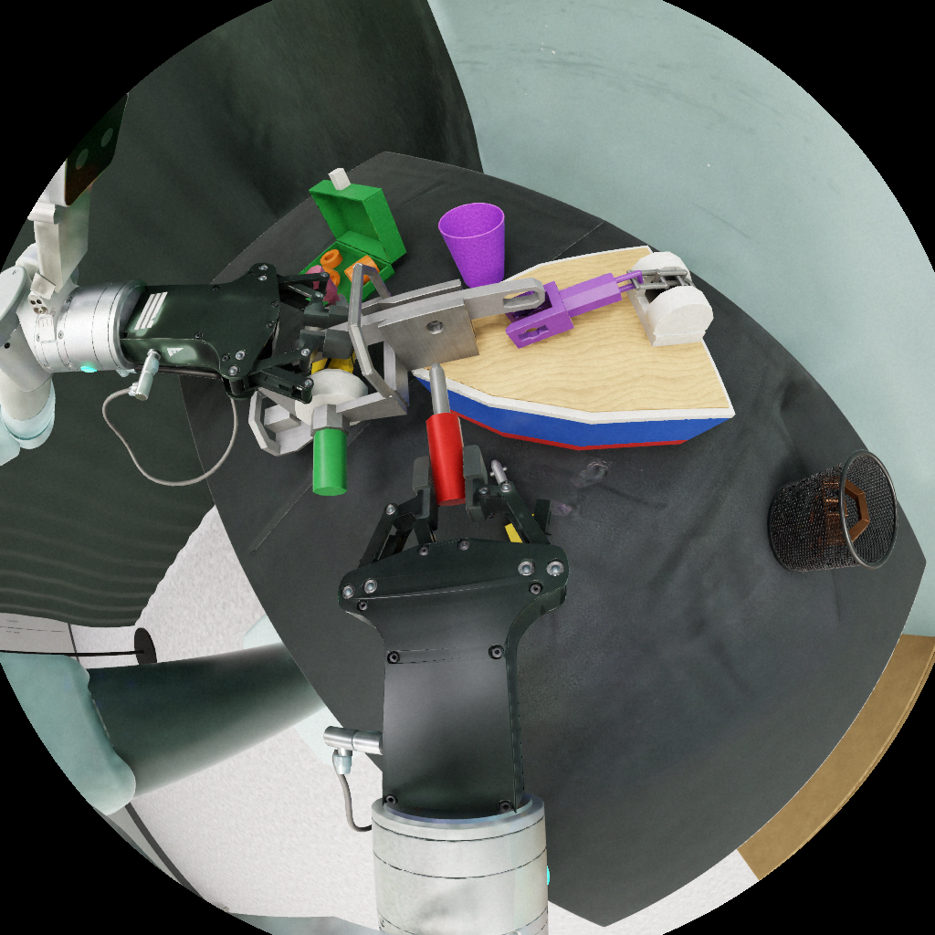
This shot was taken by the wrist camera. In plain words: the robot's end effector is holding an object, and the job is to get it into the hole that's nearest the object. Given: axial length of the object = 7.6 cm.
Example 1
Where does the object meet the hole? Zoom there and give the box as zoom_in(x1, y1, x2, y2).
zoom_in(370, 290, 500, 420)
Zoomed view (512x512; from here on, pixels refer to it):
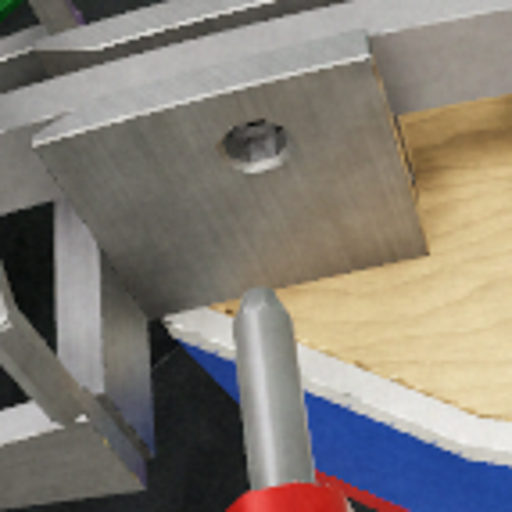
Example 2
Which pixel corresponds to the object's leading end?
(259, 293)
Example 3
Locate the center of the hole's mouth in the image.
(256, 146)
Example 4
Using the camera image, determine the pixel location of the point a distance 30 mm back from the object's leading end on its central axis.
(283, 486)
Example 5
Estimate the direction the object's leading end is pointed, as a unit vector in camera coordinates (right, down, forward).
[-0.14, -0.95, 0.27]
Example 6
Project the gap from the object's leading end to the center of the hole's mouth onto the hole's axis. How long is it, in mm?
25 mm
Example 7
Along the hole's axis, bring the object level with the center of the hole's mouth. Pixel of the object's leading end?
(246, 157)
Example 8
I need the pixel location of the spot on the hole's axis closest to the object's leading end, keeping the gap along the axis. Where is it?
(270, 283)
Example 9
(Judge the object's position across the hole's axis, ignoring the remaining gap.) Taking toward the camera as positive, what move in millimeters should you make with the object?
2 mm
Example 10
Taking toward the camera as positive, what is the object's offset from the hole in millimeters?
-2 mm
